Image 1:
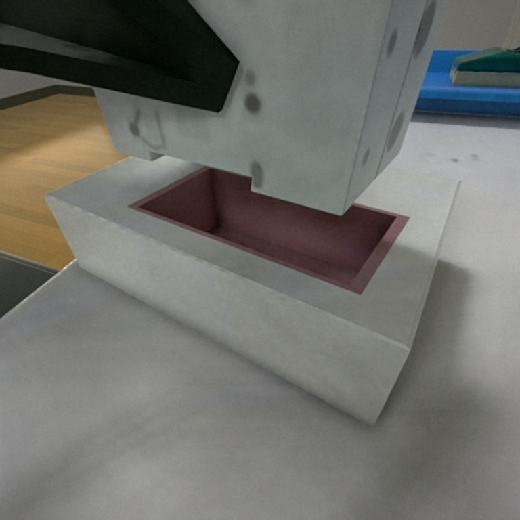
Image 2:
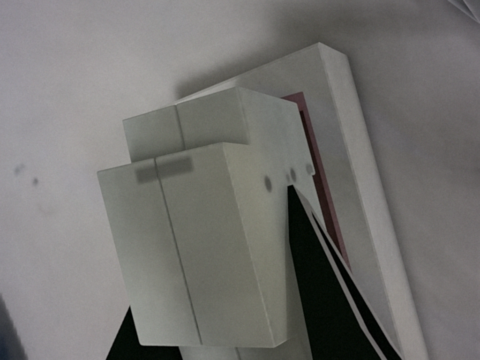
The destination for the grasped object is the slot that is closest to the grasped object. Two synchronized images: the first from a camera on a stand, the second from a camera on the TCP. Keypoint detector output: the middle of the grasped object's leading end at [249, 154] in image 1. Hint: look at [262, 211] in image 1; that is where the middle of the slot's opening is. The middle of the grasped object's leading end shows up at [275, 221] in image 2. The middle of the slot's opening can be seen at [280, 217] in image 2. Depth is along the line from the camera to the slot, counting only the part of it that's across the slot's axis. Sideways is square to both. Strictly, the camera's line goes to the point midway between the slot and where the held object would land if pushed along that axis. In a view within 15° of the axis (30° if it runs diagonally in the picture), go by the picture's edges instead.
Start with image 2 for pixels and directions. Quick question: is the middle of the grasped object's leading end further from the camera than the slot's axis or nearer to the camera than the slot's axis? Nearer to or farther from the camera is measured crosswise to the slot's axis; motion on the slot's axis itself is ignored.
Nearer
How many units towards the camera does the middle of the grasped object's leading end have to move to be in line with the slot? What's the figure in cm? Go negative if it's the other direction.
-0.9
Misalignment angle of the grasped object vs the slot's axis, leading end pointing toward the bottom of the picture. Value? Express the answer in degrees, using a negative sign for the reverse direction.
-1
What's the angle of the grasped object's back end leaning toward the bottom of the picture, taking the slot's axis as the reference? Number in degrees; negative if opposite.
1
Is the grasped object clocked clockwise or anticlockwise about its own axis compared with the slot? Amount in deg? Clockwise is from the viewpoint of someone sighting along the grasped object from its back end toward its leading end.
0°
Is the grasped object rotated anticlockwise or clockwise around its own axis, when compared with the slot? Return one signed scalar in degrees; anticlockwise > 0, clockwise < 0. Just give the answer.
0
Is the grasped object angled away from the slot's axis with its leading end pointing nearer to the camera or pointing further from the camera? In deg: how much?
1° further
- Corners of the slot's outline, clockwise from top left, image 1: [137, 207], [206, 167], [397, 216], [358, 288]
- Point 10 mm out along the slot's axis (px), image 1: [261, 184]
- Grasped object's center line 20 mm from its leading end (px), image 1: [242, 68]
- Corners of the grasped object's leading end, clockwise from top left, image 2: [201, 126], [294, 95], [356, 326], [258, 333]
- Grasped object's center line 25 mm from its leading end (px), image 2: [239, 243]
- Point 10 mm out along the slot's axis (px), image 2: [268, 223]
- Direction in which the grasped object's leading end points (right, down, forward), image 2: [0.44, -0.13, 0.89]
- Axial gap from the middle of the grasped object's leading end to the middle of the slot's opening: 2.3 cm
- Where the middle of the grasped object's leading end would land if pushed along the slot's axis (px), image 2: [300, 207]
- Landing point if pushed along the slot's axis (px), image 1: [252, 226]
